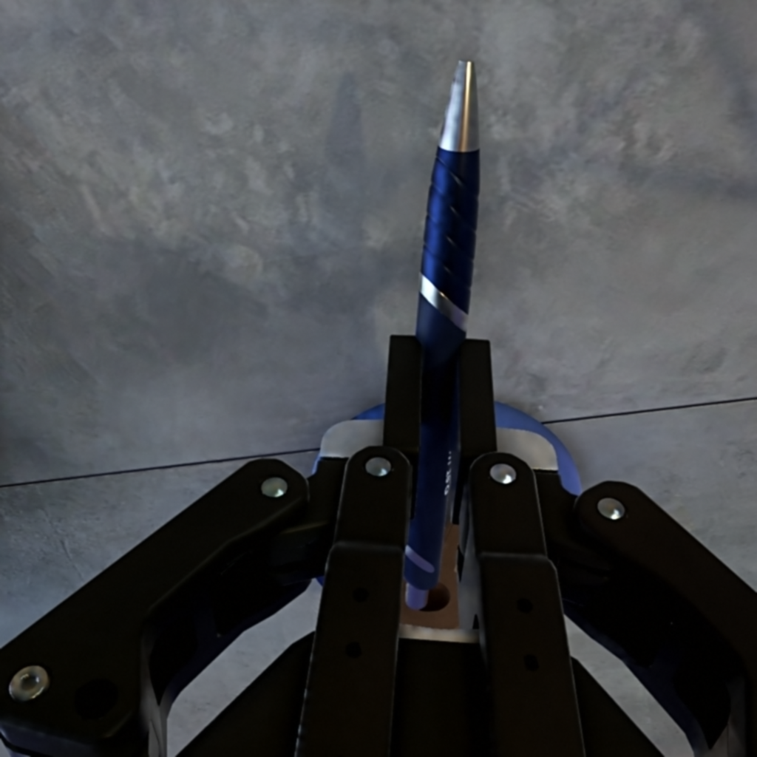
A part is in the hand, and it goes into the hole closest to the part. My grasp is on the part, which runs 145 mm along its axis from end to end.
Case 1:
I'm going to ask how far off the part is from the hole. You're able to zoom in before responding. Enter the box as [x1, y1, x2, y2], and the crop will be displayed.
[300, 470, 520, 690]
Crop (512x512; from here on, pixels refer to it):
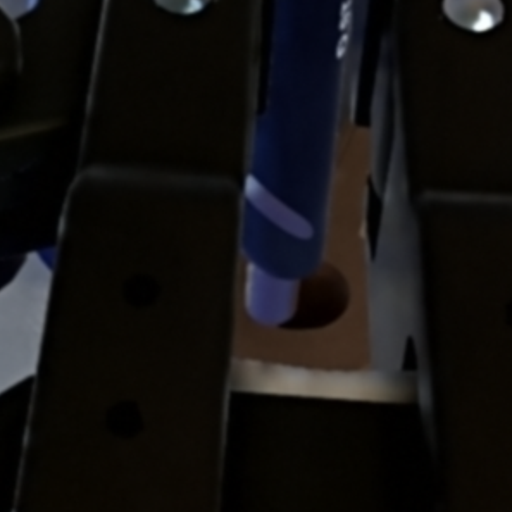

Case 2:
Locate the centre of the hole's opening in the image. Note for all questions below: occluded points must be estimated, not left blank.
(299, 293)

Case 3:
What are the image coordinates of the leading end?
(270, 311)

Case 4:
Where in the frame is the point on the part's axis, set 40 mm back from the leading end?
(293, 58)

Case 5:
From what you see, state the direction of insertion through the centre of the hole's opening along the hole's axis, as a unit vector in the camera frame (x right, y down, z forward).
[-0.07, 0.79, 0.61]

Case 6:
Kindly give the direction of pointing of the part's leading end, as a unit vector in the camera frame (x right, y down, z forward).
[-0.04, 0.84, 0.54]

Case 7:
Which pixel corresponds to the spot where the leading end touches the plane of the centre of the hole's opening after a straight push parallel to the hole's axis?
(263, 352)

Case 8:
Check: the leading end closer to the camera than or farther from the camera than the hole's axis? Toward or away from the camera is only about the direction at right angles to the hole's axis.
Closer

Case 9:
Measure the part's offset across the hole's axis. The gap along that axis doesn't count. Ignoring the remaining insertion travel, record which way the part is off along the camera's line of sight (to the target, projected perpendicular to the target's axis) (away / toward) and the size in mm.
Toward, 9.8 mm

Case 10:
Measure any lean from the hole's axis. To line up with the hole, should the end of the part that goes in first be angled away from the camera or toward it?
away

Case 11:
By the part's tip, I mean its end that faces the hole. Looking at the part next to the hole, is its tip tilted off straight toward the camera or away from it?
Its tip is tilted off toward the camera.

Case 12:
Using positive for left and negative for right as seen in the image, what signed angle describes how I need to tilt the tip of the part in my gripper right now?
3°
